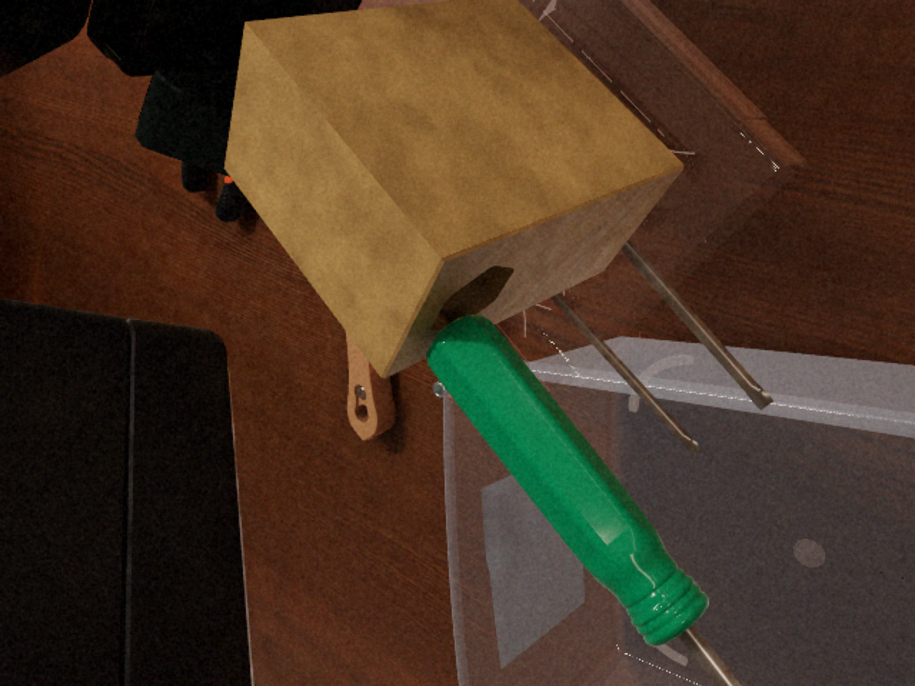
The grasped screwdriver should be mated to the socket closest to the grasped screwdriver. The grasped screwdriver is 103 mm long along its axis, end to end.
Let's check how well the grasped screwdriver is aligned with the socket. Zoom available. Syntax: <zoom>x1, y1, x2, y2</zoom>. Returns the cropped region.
<zoom>220, 220, 630, 630</zoom>
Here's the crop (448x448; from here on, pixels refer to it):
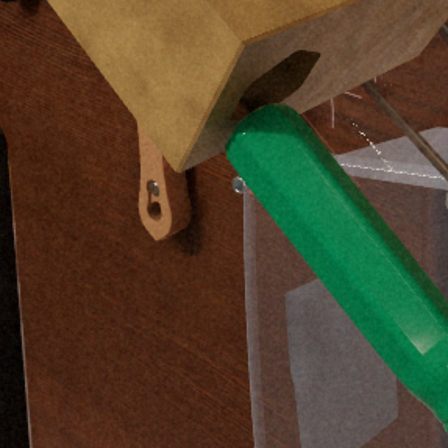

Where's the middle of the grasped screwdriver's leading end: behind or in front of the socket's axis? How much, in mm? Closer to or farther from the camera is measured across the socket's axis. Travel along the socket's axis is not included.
behind, 0.1 mm

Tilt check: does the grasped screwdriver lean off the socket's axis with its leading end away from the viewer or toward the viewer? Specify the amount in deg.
0°

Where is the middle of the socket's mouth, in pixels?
(275, 86)

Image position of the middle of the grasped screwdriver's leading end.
(250, 120)

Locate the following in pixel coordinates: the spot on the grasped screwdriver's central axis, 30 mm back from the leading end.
(386, 293)

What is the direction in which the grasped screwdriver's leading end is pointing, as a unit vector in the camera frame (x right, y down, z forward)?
[-0.59, -0.75, 0.28]

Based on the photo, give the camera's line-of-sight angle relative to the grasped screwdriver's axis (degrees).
72°

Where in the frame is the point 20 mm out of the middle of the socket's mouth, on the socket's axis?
(366, 196)

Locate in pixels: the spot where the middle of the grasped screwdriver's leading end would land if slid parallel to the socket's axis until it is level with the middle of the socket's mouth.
(244, 112)

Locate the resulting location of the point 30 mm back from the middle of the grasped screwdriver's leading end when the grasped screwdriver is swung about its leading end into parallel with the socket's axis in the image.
(388, 291)
